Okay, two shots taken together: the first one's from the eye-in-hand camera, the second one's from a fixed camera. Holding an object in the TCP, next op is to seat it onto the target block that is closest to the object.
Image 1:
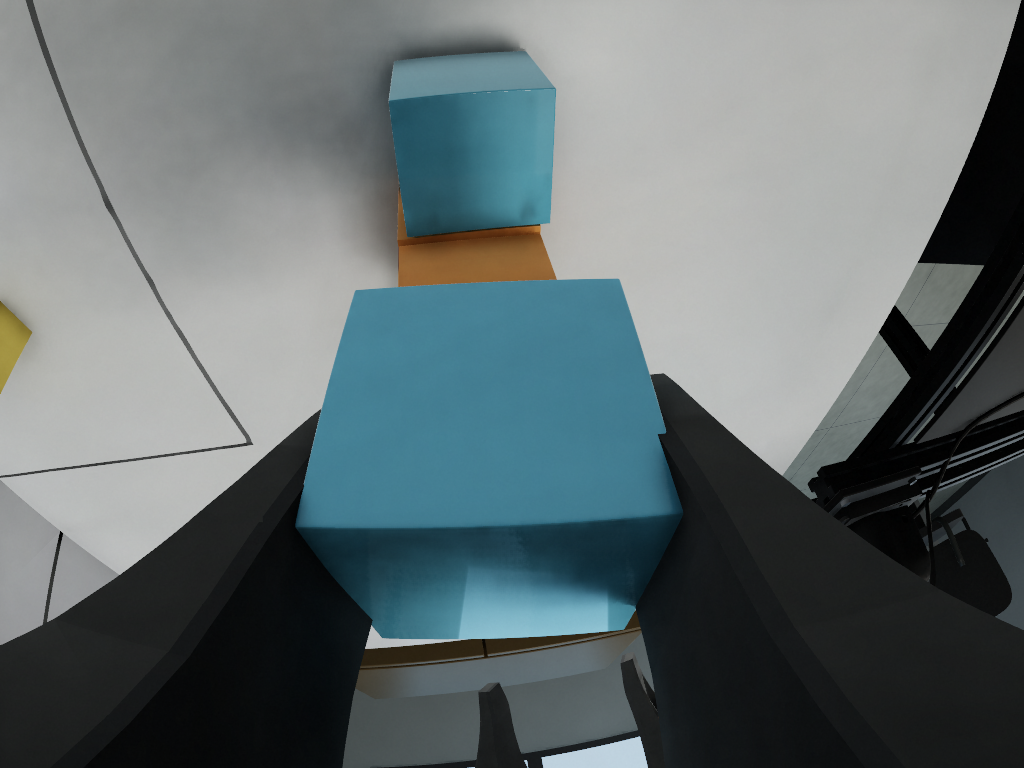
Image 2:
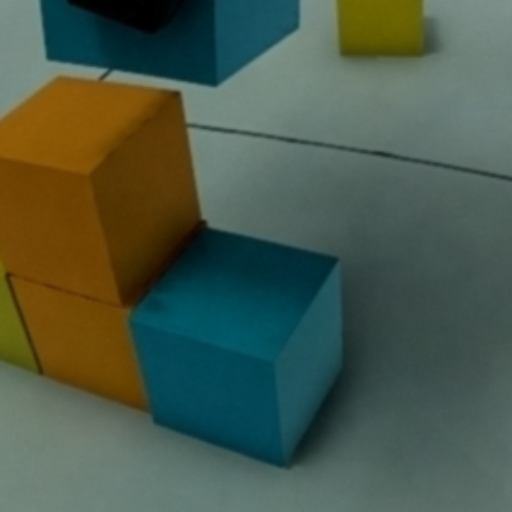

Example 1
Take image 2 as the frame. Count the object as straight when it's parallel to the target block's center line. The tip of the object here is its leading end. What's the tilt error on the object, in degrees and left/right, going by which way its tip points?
6° left
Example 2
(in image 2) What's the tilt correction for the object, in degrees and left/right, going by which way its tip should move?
6° right
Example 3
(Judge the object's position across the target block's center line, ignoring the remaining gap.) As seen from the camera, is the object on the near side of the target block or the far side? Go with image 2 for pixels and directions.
far
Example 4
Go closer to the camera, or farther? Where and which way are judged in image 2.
Closer.
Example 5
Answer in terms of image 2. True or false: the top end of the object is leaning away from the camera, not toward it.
True
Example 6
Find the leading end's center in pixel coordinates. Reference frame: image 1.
[492, 375]
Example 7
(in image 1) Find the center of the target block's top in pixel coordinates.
[476, 165]
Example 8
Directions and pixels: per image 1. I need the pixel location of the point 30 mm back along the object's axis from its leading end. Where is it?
[495, 531]
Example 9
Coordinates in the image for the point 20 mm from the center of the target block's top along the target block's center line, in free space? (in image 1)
[485, 203]
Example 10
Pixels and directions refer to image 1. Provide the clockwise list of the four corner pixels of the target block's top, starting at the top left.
[387, 100], [557, 87], [551, 224], [406, 238]
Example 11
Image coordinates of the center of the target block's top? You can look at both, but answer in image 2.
[235, 286]
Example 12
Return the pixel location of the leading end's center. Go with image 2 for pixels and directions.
[177, 41]
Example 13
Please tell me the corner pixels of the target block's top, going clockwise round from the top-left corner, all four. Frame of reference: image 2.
[203, 225], [341, 256], [273, 362], [125, 318]
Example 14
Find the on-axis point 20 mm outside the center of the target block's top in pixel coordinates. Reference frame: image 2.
[226, 222]
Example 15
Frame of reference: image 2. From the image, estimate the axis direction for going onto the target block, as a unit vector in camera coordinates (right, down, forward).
[0.15, 0.71, 0.68]
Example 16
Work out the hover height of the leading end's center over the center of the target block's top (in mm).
63.3 mm
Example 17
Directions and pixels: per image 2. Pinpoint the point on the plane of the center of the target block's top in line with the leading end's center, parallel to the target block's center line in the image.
[213, 268]
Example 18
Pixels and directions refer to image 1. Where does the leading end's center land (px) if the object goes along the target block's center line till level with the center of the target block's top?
[460, 196]
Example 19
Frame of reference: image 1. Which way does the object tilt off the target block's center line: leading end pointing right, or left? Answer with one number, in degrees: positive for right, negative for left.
6
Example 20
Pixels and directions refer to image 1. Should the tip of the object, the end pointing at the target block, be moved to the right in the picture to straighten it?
No
